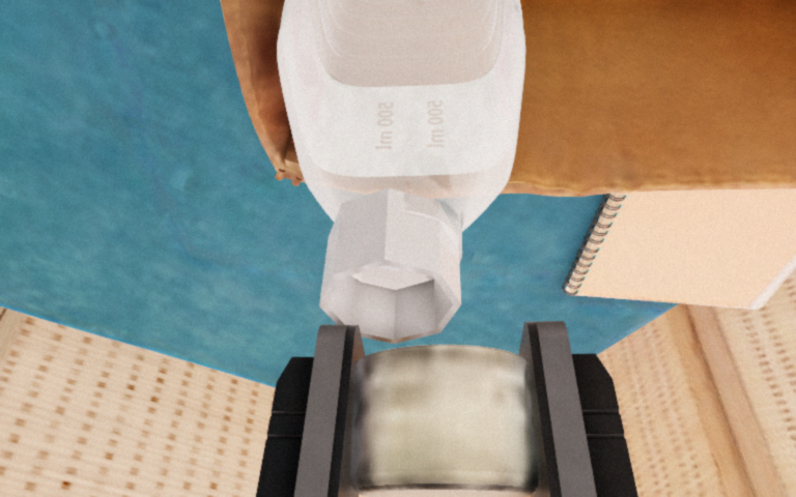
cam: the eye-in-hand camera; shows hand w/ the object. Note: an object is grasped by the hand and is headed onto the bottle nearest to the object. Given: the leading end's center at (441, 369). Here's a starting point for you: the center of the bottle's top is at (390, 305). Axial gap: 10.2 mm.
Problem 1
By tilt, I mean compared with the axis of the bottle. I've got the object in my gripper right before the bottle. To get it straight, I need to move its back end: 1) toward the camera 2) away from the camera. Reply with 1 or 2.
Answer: 1

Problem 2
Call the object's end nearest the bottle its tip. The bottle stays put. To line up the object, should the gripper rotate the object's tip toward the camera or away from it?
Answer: Rotate the tip 15.9° away from the camera.

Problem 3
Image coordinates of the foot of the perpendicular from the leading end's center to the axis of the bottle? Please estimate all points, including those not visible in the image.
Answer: (388, 352)

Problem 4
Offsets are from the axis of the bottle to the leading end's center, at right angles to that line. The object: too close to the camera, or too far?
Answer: Too far

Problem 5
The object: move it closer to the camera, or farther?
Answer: Closer

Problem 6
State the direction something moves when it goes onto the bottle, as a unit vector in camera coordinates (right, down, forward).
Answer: [0.02, -0.75, 0.66]

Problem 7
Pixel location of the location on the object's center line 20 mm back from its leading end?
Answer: (443, 486)

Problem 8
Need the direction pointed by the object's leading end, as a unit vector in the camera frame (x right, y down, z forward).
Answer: [0.01, -0.90, 0.43]

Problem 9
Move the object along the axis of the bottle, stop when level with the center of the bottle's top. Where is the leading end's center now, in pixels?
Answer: (439, 322)

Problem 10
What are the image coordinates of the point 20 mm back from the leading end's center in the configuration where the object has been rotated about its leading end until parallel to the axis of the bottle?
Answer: (444, 478)

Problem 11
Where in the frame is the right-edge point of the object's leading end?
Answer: (530, 369)

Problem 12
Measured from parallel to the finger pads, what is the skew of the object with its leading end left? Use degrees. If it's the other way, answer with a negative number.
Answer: 0.2
